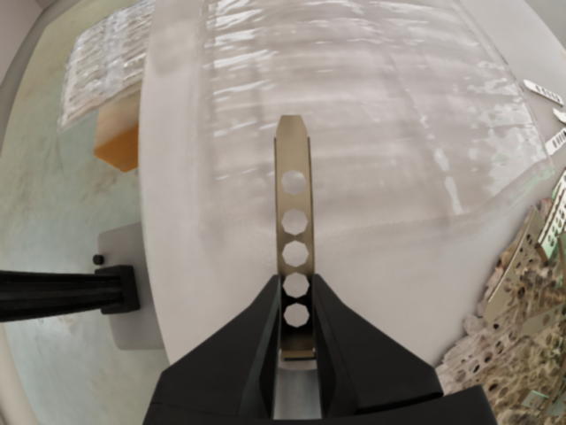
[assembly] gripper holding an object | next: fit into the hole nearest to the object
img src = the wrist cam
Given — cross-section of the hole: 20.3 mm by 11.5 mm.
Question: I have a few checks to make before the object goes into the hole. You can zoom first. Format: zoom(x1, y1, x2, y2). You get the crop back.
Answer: zoom(220, 260, 380, 420)
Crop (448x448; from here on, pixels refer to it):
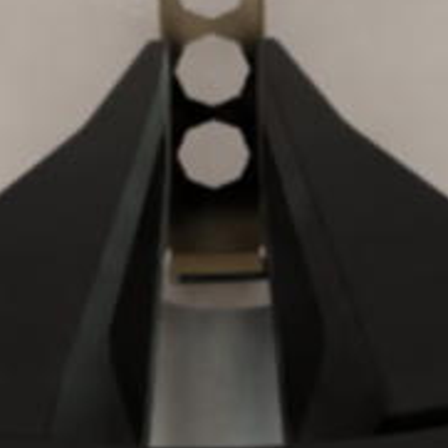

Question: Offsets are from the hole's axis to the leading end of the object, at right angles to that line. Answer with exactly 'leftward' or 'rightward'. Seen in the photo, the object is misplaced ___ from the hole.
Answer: leftward

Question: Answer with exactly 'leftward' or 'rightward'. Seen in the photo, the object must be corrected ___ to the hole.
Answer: rightward

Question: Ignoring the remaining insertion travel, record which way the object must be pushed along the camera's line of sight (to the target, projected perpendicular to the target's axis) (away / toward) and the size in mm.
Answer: Away, 4 mm

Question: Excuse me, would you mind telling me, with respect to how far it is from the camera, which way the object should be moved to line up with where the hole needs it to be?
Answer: Farther from the camera

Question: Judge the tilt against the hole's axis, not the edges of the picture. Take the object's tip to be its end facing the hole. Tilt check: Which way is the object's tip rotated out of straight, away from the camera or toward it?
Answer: The tip is rotated 7.6° away from the camera.

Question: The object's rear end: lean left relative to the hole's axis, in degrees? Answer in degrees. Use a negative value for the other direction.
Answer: -0.9
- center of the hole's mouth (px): (232, 269)
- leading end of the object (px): (215, 262)
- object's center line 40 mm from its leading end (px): (212, 40)
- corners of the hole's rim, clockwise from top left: (176, 260), (285, 255), (293, 277), (174, 283)
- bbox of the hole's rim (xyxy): [174, 255, 293, 283]
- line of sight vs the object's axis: 61.8 deg
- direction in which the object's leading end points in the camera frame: [0.03, 1.00, -0.07]
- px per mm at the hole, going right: 5.6
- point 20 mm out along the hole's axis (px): (229, 165)
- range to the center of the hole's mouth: 13.3 cm
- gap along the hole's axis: 3 mm
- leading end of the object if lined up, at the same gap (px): (232, 253)
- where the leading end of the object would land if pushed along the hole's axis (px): (216, 278)
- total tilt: 7.6 deg
